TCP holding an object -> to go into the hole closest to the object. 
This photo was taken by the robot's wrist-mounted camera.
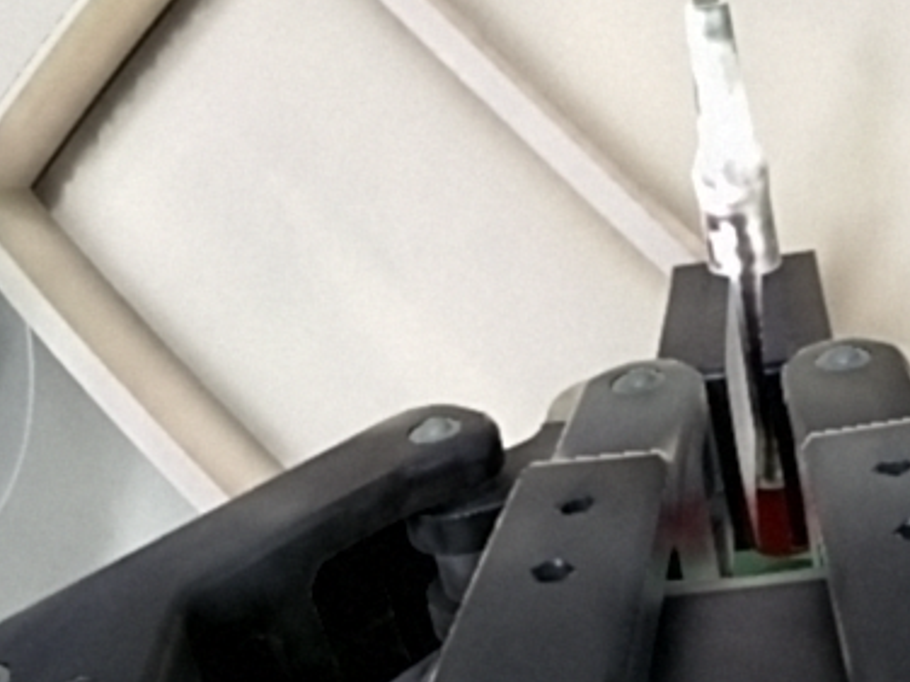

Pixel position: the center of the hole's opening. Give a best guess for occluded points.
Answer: (794, 585)
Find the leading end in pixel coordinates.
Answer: (788, 542)
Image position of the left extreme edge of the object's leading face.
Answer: (745, 549)
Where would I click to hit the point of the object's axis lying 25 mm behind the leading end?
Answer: (762, 378)
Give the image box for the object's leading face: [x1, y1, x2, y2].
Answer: [745, 520, 831, 566]
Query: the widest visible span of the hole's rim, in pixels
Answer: 98 px
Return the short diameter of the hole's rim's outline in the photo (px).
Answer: 54 px
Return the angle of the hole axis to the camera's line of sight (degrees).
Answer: 55.7°
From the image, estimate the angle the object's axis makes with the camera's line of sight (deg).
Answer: 57.8°
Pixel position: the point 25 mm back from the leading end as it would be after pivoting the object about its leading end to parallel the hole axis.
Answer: (763, 378)
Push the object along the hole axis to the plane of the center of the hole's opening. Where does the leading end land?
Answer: (792, 571)
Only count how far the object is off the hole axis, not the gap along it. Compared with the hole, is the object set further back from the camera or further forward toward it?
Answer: Further back
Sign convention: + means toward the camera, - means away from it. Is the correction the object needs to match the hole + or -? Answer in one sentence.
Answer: The correction is +.
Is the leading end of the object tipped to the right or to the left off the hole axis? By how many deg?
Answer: Right, 0.2°
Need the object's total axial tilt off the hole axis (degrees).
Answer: 0.2°
